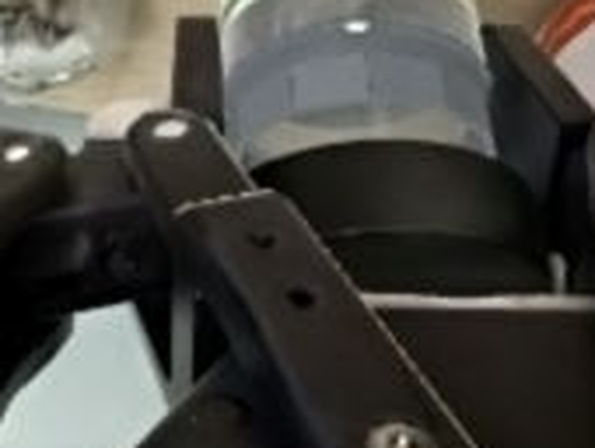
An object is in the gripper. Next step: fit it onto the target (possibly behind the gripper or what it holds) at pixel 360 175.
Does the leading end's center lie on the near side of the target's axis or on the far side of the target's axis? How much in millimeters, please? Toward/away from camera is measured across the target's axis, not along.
3.5 mm to the near side
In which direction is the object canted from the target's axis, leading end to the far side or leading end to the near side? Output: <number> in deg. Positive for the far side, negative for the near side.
-1
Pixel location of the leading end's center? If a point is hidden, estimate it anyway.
x=367, y=225
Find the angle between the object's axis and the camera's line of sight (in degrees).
64
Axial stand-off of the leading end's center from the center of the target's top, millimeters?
10.6 mm
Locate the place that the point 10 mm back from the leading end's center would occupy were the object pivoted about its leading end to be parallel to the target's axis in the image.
x=374, y=287
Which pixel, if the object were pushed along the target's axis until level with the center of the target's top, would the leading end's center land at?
x=360, y=164
